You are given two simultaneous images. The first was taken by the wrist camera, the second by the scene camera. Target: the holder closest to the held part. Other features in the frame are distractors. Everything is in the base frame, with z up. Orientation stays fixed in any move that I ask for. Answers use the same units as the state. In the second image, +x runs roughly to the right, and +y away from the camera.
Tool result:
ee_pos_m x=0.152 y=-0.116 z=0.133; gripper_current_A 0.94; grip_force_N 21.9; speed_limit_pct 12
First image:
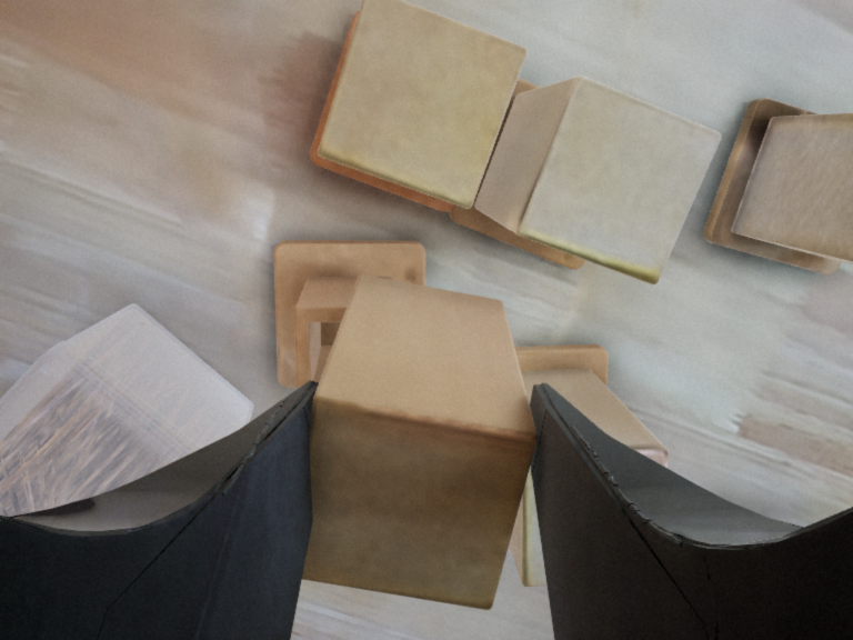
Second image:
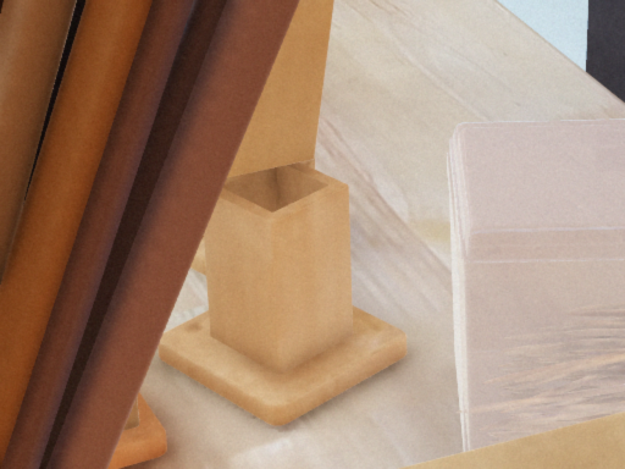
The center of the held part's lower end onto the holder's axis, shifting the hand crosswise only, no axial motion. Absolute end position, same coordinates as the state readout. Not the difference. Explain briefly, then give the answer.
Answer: Now at x=0.152 y=-0.116 z=0.133
Move by x=0.018 y=-0.012 z=0.000
x: 0.152 + 0.018 = 0.170
y: -0.116 - 0.012 = -0.128
z: 0.133 + 0.000 = 0.133
Answer: x=0.170 y=-0.128 z=0.133
